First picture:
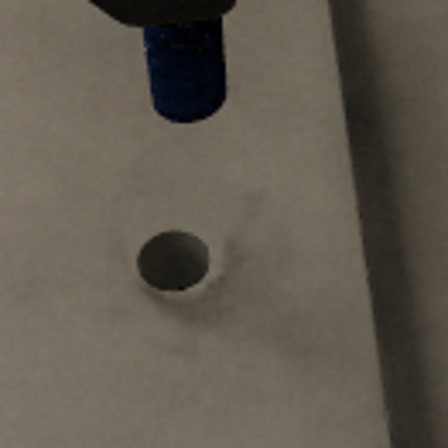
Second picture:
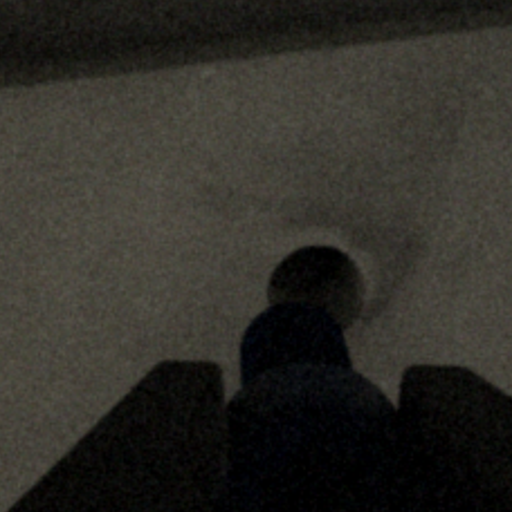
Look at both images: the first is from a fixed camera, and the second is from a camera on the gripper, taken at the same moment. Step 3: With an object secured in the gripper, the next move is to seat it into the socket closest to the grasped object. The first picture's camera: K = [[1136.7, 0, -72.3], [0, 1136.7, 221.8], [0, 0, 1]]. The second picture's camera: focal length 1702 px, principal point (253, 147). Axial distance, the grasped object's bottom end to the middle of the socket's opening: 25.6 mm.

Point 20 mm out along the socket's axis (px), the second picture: (347, 368)
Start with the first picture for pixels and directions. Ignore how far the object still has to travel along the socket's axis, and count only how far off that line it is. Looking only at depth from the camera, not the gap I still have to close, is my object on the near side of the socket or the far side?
It's on the far side.
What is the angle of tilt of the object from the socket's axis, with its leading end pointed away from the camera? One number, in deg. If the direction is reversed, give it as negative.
-3
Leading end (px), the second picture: (292, 349)
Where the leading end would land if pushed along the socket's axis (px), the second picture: (262, 254)
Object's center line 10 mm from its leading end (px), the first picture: (182, 30)
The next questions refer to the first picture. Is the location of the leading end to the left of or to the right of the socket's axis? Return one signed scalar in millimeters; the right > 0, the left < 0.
4.8
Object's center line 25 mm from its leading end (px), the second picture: (313, 481)
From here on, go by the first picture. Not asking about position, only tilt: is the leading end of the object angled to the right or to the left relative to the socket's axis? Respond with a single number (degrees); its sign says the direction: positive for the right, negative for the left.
-1
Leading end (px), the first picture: (189, 97)
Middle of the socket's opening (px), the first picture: (173, 260)
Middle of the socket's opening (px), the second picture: (316, 292)
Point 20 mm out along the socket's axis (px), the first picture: (156, 164)
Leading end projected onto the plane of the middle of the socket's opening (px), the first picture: (207, 227)
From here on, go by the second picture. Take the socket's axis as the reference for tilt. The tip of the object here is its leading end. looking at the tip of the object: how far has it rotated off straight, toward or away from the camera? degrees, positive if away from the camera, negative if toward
+2°
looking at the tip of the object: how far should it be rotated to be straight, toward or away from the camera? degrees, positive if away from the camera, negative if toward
-2°
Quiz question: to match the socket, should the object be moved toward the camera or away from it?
Away from it
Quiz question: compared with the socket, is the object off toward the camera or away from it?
Toward it
